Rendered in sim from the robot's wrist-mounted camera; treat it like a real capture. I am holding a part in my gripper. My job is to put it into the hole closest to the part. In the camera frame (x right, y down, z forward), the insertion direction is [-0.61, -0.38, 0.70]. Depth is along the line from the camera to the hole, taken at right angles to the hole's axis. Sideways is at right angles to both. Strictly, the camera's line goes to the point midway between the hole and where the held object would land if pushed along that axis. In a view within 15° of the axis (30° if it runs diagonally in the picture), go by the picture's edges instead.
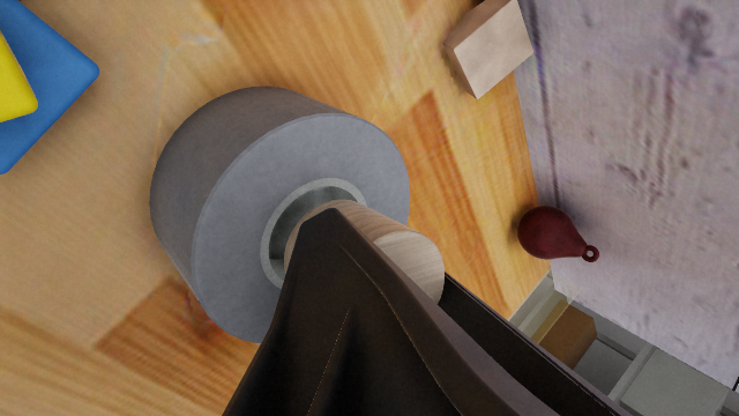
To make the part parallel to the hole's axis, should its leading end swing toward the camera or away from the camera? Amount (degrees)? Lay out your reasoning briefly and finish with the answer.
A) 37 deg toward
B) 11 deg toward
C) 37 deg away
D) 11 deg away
If it were straight, the part would be seen about 46° from end-on
It's seen about 35° from end-on
Its tail end leans 46 - 35 = 11° toward the camera, so its leading end points away from the camera
So: B
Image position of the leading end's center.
[334, 251]
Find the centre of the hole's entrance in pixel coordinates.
[318, 237]
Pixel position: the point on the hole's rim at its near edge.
[284, 210]
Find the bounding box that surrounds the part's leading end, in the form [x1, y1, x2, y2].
[283, 199, 380, 302]
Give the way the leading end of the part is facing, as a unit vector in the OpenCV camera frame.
[-0.53, -0.26, 0.81]
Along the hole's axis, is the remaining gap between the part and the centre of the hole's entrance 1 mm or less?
No
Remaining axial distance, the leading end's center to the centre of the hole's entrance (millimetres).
9.2 mm
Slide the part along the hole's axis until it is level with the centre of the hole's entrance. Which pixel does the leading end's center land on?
[317, 237]
